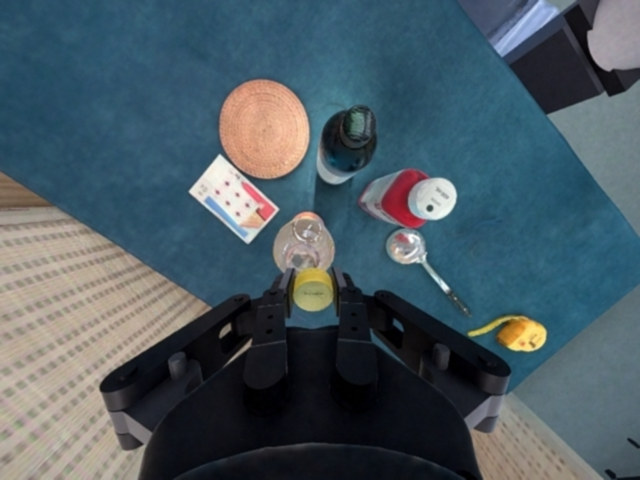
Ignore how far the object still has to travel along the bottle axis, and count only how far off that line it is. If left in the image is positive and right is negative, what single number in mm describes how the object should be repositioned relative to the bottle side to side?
+11 mm
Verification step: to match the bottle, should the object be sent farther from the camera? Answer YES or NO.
NO
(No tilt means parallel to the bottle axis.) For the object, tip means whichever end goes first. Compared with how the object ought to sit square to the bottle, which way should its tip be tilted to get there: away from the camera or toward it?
Away from the camera
